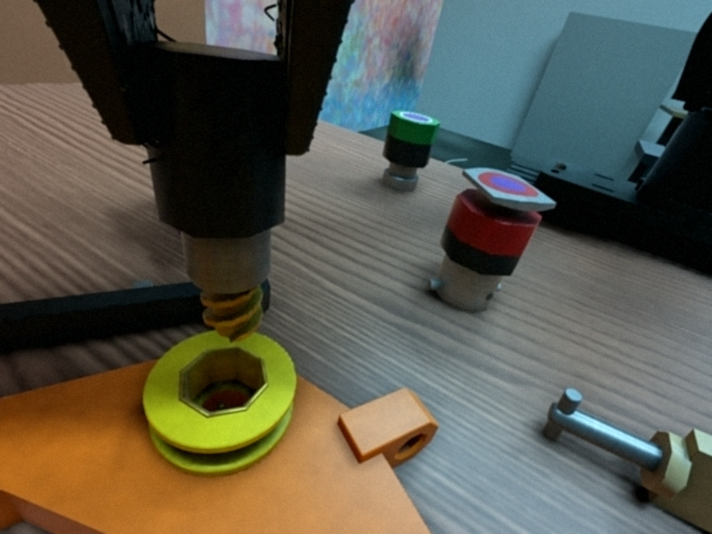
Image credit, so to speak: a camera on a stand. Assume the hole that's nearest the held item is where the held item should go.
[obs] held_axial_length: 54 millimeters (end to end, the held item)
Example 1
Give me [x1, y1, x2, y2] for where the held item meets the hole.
[20, 30, 460, 470]
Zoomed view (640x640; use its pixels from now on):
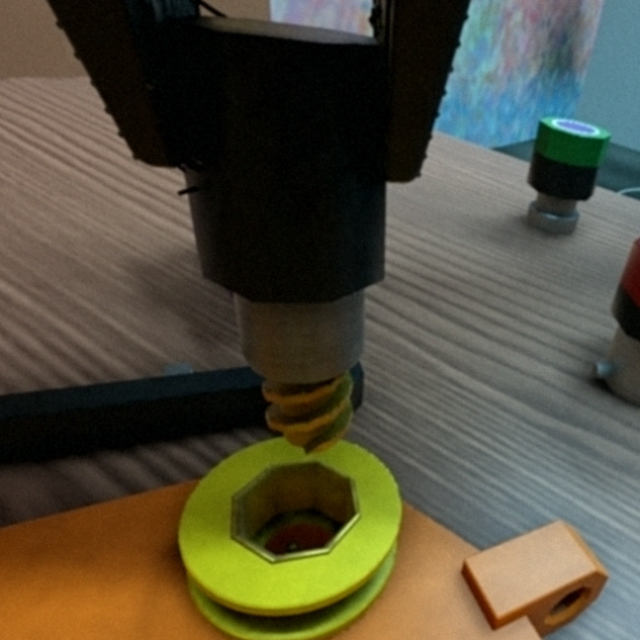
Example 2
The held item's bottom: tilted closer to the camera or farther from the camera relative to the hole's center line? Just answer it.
Closer
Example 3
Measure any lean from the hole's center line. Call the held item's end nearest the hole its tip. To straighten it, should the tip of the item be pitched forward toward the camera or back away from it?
The tip should be pitched back away from the camera.
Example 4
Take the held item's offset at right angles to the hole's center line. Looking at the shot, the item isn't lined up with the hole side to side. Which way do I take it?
Left
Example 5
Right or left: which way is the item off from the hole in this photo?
It's off to the right.
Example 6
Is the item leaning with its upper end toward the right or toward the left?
Its upper end is leaning toward the left.
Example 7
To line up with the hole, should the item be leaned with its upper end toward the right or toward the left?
Its upper end should be leaned toward the right.
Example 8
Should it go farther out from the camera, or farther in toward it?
Farther in toward the camera, 2.0 mm.
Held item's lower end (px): (311, 431)
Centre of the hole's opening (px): (296, 505)
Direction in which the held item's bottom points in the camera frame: [-0.12, 0.84, 0.53]
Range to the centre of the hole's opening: 9.7 cm
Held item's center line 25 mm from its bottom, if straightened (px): (310, 288)
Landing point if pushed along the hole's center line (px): (312, 494)
